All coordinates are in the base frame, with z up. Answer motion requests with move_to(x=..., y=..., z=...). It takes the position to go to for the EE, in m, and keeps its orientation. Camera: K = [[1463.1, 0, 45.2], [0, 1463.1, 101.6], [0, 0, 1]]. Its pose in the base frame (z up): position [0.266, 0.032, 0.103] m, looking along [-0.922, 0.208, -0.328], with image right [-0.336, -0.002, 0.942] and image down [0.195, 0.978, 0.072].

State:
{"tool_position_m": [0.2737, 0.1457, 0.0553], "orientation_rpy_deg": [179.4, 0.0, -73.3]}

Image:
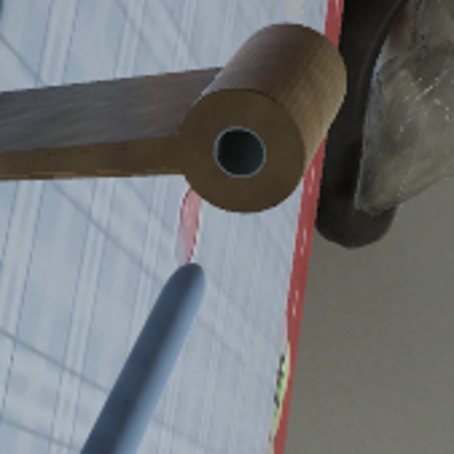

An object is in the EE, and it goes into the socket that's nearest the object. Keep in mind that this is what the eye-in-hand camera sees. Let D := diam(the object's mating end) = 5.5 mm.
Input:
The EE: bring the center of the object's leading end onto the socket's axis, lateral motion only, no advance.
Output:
move_to(x=0.2740, y=0.1430, z=0.0529)
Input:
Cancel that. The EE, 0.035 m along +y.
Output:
move_to(x=0.2737, y=0.1807, z=0.0553)
